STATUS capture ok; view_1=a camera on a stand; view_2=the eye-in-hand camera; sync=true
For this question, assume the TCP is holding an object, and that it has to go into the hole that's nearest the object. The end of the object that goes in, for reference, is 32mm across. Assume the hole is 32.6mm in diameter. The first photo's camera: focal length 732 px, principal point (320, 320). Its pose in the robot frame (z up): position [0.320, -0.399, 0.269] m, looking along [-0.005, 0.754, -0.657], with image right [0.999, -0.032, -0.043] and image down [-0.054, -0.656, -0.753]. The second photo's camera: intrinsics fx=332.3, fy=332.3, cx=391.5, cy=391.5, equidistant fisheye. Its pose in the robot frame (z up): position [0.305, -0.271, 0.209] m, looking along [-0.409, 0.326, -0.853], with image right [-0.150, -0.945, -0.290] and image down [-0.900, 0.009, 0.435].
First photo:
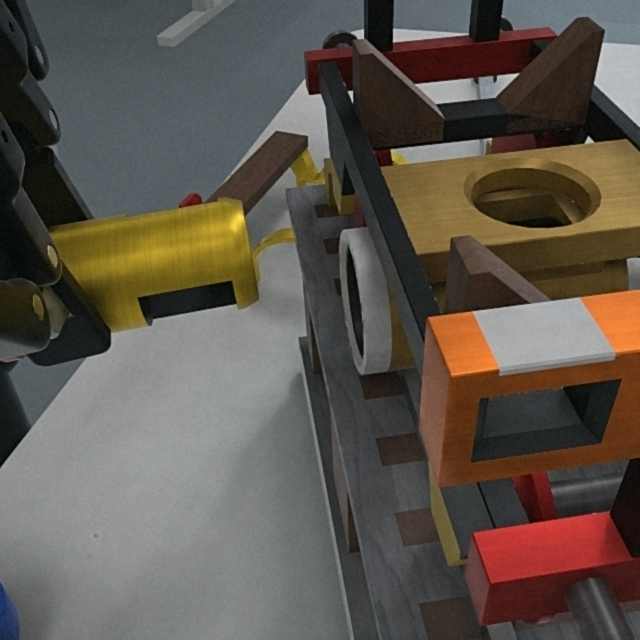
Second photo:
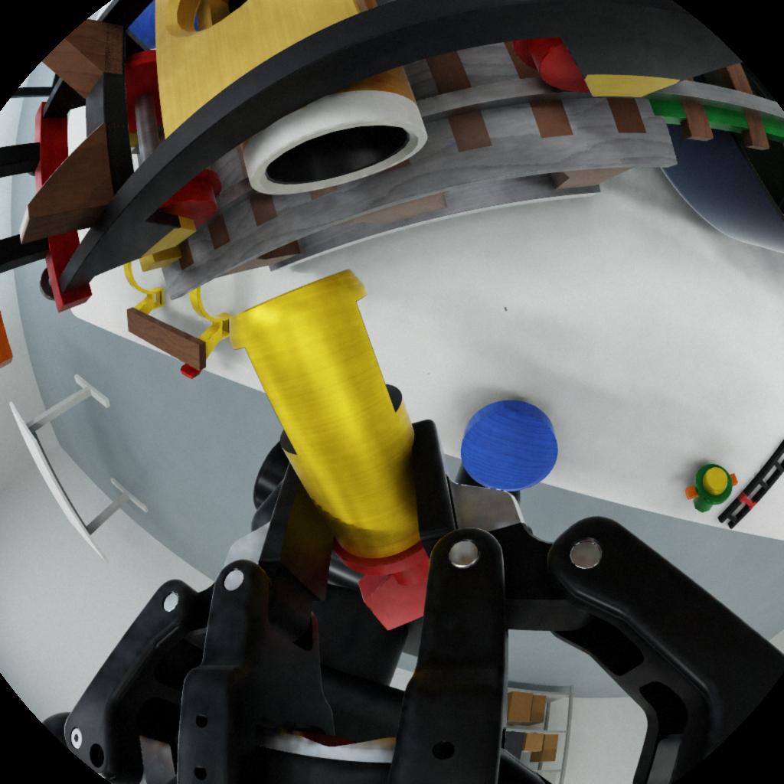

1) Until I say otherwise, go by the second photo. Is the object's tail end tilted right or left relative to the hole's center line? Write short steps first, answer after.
Leading end at (288, 291)
50 mm back along its center line: (365, 472)
If it were straight, that would be at (357, 475)
The difference has a component of 8.6 px right
At about 3.7 px/mm, that's 8.6 / 3.7 = 2.3 mm
Its tail end leans asin(2.3 / 50) = 3° that way, so its leading end points left
So: Right
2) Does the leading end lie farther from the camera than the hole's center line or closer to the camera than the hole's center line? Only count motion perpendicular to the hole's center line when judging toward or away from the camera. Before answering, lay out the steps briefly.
The second photo: leading end at (288, 291), hole at (338, 160)
The first photo: leading end at (250, 250), hole at (352, 301)
Let g be the gap along the axis, d the offset away from the second photo's camera, and s the offset to the right in the second photo
s ≈ -18.9 mm
In the second photo it looks 23.4 mm out along the axis: 0.95 g + 0.31 d + 0.04 s = 23.4
In the first photo it looks -18.5 mm across the axis (down is positive): 0.37 d + 0.93 s = -18.5
Solving: g = 26.2 mm, d = -2.5 mm
So: Closer
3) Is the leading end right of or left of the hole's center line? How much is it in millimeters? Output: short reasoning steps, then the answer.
Leading end at (288, 291), hole at (338, 160)
Gap along the axis ≈ 26.3 mm
Pushed straight in, it lands at (256, 182)
Its miss has a component of 85.9 px left
Scale that way ≈ 4.55 px/mm
Offset = 85.9 / 4.55 = 18.9 mm
So: Left, 18.9 mm
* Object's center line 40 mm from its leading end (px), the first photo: (109, 275)
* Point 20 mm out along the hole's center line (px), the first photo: (281, 311)
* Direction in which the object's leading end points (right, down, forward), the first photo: [0.98, -0.18, 0.09]
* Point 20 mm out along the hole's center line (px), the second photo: (361, 239)
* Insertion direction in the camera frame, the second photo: [-0.26, -0.89, -0.38]
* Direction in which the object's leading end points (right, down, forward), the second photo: [-0.31, -0.87, -0.39]
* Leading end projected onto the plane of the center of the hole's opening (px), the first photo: (341, 238)
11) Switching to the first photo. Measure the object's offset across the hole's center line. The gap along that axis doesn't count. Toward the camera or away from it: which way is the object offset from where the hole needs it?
Away
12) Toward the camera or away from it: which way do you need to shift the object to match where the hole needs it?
Toward
